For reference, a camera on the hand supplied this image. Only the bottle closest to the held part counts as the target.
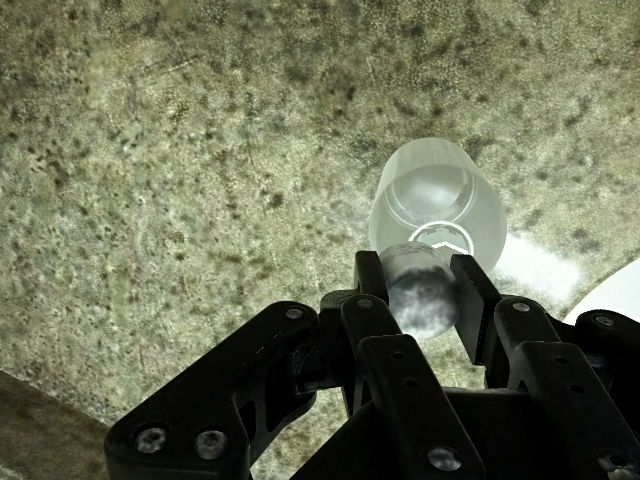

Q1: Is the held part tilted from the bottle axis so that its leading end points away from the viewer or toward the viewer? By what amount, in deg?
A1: 4 degrees toward
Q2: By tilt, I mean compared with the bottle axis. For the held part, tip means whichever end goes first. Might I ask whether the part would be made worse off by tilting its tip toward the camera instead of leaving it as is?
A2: Yes
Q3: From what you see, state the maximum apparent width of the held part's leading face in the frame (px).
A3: 80
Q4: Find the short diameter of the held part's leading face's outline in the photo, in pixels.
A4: 70
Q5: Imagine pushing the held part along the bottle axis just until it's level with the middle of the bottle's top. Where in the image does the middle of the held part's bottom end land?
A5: (409, 267)
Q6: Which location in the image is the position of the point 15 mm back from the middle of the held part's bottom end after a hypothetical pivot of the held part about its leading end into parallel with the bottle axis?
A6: (408, 294)
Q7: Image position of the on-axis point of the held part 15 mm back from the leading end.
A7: (416, 296)
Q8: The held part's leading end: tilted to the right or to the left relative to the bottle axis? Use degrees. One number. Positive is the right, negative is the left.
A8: -9
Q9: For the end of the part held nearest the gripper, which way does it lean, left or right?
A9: right
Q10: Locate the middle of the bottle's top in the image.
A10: (442, 270)
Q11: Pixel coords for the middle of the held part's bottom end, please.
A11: (409, 277)
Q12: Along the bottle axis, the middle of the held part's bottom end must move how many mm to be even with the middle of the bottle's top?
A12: 10.1 mm
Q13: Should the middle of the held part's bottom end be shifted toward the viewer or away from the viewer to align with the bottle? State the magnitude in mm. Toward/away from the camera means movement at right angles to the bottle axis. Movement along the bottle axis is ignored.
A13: 1.9 mm away
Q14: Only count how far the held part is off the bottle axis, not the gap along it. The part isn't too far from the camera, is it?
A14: No, it isn't.
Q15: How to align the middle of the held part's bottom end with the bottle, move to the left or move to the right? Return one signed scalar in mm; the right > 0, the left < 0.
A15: 12.3
